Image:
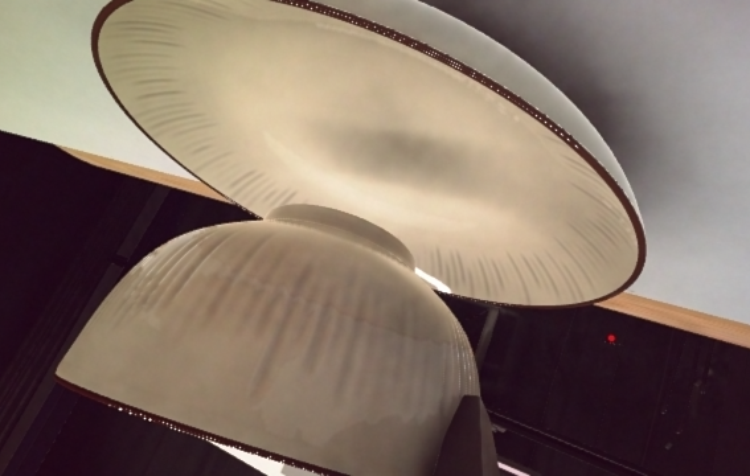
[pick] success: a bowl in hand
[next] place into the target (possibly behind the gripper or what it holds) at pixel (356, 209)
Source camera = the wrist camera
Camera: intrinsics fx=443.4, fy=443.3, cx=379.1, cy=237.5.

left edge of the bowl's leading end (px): (265, 217)
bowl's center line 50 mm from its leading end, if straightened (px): (279, 383)

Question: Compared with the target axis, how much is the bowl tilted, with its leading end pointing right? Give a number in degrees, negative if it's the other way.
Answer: -4.1

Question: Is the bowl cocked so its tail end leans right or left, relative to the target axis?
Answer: right
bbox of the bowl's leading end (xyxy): [266, 201, 416, 277]
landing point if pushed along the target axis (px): (355, 210)
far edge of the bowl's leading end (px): (331, 267)
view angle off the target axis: 71.5°

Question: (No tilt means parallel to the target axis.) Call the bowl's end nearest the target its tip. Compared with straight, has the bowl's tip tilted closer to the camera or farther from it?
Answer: Farther from the camera.

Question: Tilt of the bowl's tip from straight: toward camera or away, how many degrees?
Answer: Away, 7.7°
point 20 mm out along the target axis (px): (334, 259)
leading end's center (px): (340, 244)
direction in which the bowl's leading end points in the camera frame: [0.27, -0.87, 0.40]
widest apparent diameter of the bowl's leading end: 159 px
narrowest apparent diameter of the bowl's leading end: 58 px
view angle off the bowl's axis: 68.8°
